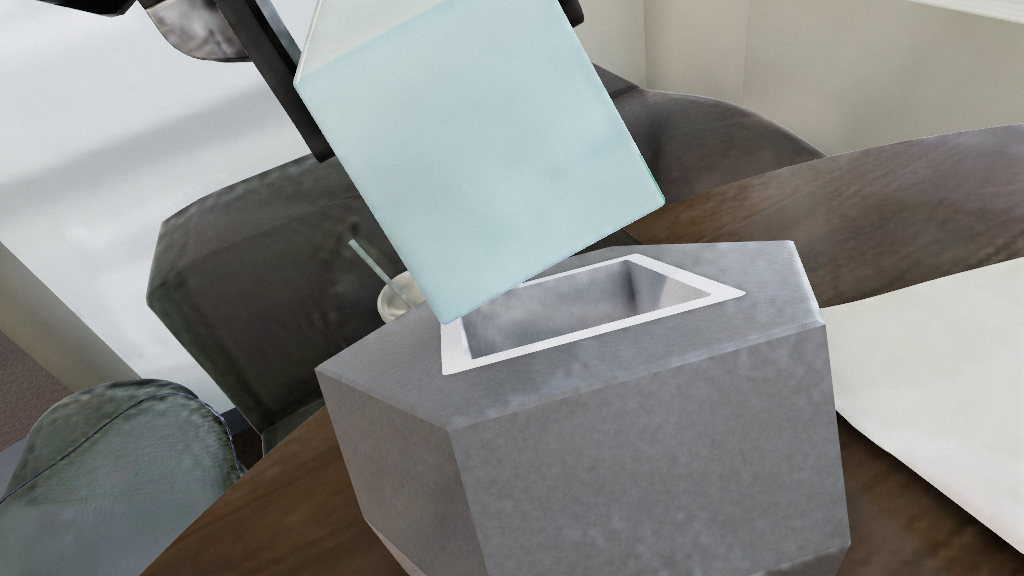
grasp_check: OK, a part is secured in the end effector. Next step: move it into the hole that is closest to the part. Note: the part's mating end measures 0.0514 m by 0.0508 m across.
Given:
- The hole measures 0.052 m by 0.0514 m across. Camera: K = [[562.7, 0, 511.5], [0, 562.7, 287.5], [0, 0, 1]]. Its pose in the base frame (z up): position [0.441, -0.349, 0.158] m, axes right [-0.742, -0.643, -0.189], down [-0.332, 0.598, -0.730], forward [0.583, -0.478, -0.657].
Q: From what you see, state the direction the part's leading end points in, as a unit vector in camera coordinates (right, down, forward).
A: [0.50, 0.86, 0.11]

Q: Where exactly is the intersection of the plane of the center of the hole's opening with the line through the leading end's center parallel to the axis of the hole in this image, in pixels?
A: (550, 303)

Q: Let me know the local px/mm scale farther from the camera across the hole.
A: 1.1

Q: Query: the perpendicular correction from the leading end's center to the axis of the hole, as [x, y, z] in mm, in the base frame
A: [-2.0, -2.4, -0.1]

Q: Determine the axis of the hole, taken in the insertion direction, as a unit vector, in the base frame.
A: [-0.36, 0.32, -0.88]

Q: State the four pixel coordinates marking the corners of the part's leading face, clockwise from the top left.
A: (452, 303), (605, 214), (669, 202), (445, 332)

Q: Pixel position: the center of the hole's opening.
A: (562, 300)

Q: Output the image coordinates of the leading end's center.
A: (541, 262)

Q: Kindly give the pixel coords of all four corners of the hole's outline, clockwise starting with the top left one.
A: (455, 304), (626, 259), (714, 294), (466, 362)

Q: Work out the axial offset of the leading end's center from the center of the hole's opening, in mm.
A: 10

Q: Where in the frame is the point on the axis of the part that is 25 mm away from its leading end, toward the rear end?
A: (488, 169)

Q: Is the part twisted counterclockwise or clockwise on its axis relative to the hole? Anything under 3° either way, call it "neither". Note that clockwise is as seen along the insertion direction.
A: neither

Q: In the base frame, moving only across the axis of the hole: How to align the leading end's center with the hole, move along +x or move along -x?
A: -x

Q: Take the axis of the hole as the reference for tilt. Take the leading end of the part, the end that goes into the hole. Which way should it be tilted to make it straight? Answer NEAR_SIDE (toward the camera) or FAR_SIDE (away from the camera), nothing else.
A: FAR_SIDE

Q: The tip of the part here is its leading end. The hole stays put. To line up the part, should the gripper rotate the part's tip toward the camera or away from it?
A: Rotate the tip 5° away from the camera.

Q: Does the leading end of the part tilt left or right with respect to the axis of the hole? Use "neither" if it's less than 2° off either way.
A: right

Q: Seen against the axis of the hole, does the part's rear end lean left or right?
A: left

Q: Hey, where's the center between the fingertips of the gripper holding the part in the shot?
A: (455, 106)

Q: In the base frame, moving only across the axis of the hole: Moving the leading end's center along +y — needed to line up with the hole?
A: no

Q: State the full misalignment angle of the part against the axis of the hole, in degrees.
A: 17
